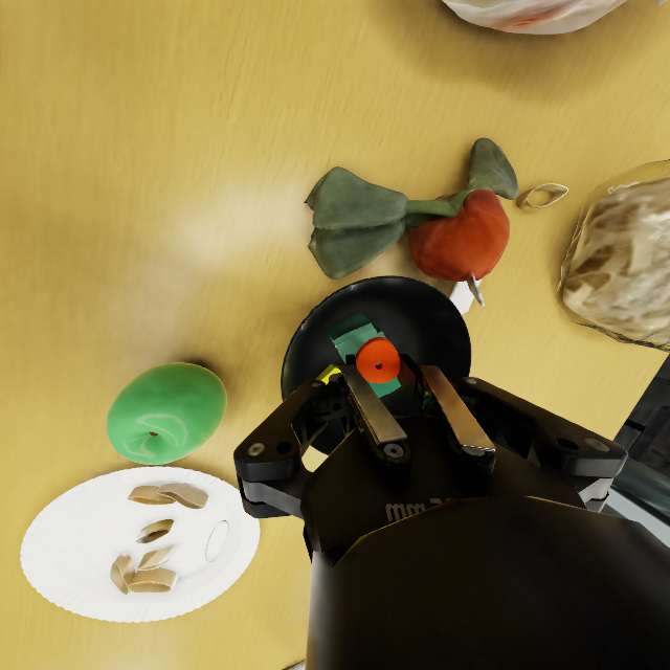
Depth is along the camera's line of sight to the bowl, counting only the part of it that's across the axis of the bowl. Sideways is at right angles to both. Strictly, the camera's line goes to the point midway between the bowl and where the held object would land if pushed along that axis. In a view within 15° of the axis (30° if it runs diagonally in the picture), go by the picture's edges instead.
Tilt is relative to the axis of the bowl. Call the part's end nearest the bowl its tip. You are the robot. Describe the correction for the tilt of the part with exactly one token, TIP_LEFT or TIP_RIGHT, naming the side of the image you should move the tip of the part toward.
TIP_LEFT

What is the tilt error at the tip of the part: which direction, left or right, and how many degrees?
Right, 12°

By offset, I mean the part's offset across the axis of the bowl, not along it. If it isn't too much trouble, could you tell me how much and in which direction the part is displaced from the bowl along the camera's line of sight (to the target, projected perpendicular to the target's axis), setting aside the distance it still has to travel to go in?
23.3 mm toward the camera

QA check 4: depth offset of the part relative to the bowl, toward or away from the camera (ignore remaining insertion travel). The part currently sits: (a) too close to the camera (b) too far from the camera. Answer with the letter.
a

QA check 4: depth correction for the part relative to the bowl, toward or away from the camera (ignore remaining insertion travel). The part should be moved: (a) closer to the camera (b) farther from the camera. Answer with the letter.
b
